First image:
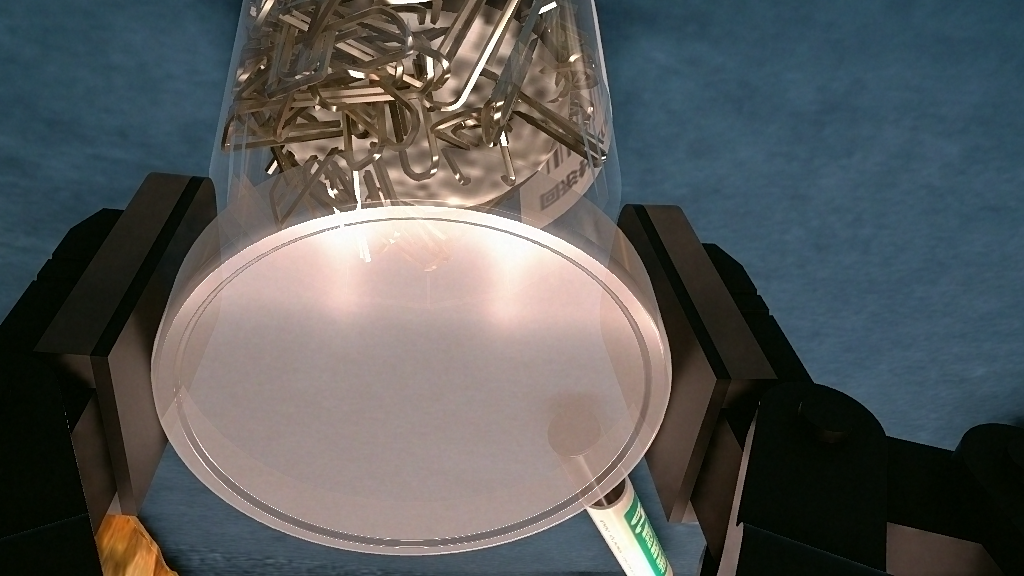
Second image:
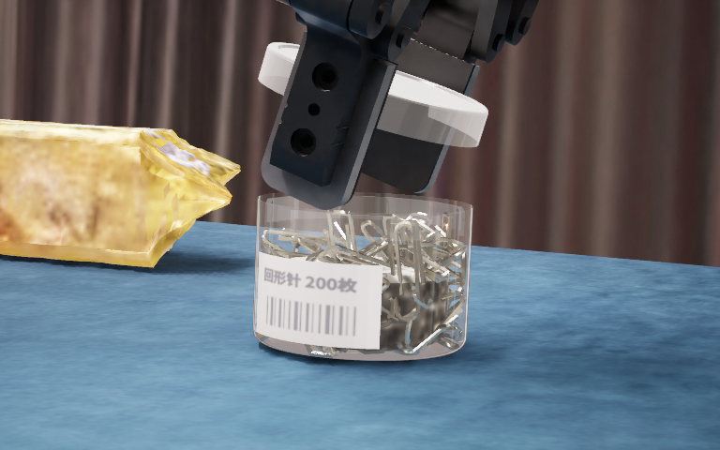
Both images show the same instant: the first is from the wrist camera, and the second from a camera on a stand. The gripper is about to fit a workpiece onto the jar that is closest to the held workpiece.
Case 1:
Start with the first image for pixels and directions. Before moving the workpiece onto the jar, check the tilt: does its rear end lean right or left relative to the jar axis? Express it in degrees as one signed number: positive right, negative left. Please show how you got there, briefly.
Leading end at [419, 354]
10 mm back along its center line: [418, 417]
If it were straight, that would be at [418, 430]
The difference has a component of 0.3 px left
At about 9.01 px/mm, that's 0.3 / 9.01 = 0.0 mm
Its rear end leans asin(0.0 / 10) = 0° that way
=> 0
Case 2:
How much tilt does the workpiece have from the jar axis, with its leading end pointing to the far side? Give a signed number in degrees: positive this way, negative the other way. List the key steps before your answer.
If it were straight, the workpiece would be seen about 59° from end-on
It's seen about 44° from end-on
Its rear end leans 59 - 44 = 15° to the near side, so its leading end points to the far side
=> 15
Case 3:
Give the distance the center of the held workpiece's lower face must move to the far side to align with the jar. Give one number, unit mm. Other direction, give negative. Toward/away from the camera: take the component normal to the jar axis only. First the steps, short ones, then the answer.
The first image: leading end at [419, 354], jar at [420, 202]
The second image: leading end at [368, 110], jar at [365, 205]
Let g be the gap along the axis, d the offset away from the first image's camera, and s the offset to the right in the first image
s ≈ 0.2 mm
In the first image it looks 18.0 mm out along the axis: 0.76 g + 0.65 d = 18.0
In the second image it looks -0.1 mm across the axis (right is positive): -0.95 d - 0.31 s = -0.1
Solving: g = 23.6 mm, d = 0.0 mm
=> 0.0
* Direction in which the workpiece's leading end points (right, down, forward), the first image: [-0.07, -0.64, 0.77]
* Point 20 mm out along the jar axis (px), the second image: [368, 125]
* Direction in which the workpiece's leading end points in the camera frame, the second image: [-0.29, 0.94, 0.18]
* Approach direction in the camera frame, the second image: [-0.04, 0.99, 0.11]
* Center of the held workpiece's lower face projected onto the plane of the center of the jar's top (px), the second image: [364, 205]
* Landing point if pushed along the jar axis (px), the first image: [421, 203]
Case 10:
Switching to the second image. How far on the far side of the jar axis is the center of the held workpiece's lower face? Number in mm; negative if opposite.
-0.1
